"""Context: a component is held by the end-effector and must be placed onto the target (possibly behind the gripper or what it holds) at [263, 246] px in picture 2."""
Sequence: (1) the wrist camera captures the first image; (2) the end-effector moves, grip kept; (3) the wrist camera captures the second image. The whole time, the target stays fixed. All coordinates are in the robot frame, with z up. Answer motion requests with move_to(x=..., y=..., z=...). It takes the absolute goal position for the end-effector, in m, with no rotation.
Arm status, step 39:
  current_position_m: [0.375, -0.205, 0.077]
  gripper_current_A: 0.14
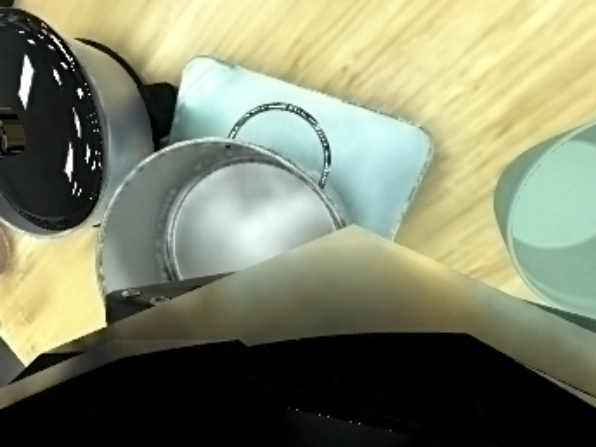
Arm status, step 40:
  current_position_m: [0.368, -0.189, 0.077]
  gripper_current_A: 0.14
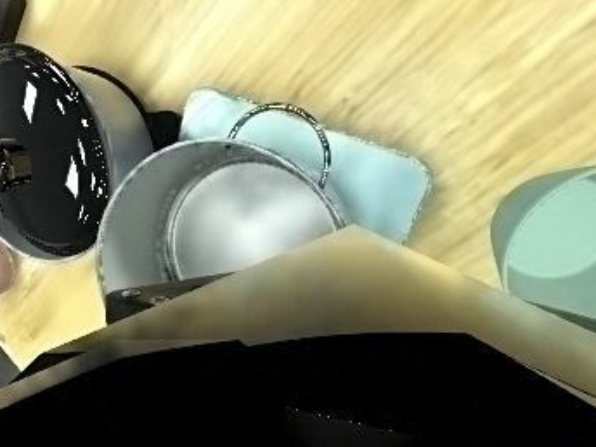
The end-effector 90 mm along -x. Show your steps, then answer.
Now at [0.368, -0.189, 0.077]
Move by [-0.090, 0.000, 0.000]
x: 0.368 - 0.090 = 0.278
y: -0.189 + 0.000 = -0.189
z: 0.077 + 0.000 = 0.077
Answer: move_to(x=0.278, y=-0.189, z=0.077)
